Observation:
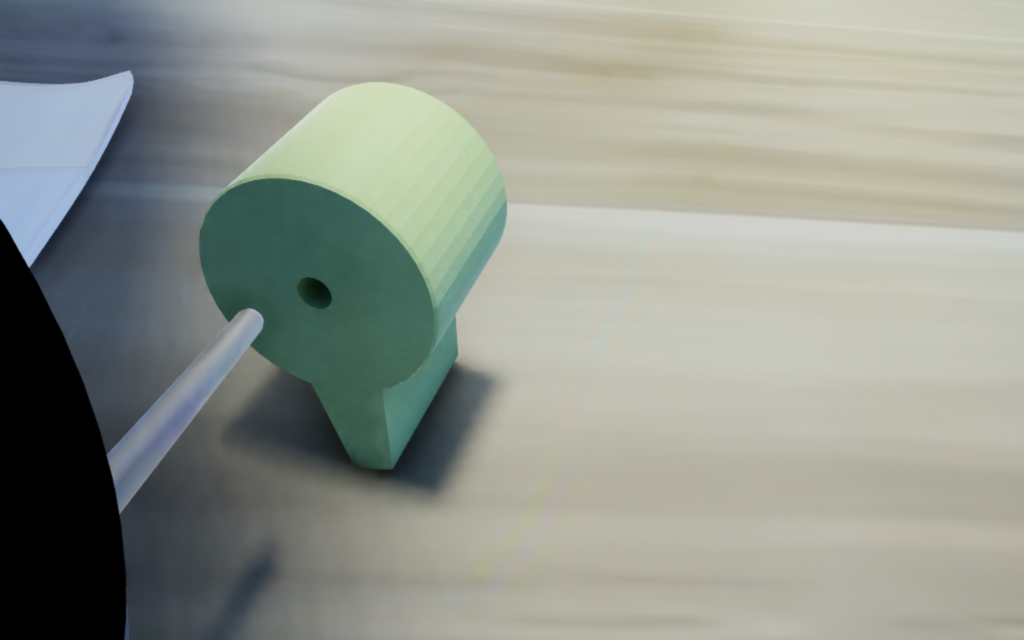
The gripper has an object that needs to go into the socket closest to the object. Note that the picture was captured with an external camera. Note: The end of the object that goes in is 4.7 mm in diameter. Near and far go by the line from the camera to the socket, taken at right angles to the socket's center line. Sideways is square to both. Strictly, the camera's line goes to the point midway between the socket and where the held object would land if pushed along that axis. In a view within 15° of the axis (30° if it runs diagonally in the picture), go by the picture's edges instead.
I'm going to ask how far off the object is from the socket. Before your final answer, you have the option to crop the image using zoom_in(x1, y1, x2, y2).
zoom_in(100, 140, 500, 540)
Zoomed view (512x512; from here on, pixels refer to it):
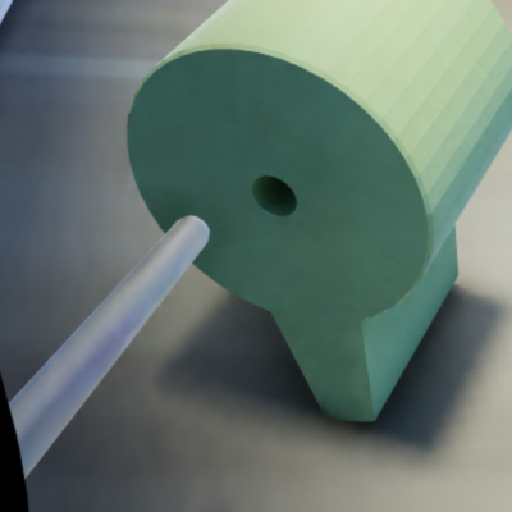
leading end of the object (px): (198, 224)
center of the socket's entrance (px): (274, 196)
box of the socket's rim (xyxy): [252, 175, 296, 216]
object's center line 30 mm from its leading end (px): (33, 420)
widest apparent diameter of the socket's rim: 50 px
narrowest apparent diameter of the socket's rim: 34 px
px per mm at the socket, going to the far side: 5.4
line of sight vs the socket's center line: 47°
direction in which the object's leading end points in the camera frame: [0.31, -0.61, 0.73]
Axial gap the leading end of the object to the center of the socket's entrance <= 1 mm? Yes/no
no
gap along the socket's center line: 18 mm
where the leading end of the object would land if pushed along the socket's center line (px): (274, 138)
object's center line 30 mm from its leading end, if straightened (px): (31, 413)
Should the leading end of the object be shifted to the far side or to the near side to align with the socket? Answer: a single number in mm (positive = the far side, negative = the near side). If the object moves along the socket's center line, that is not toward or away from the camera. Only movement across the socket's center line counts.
8
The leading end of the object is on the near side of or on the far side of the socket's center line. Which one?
near side
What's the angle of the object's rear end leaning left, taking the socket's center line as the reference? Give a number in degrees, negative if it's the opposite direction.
-1
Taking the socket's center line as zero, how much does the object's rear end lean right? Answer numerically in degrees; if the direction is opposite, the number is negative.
1
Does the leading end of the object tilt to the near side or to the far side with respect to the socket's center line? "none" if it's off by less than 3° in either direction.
none
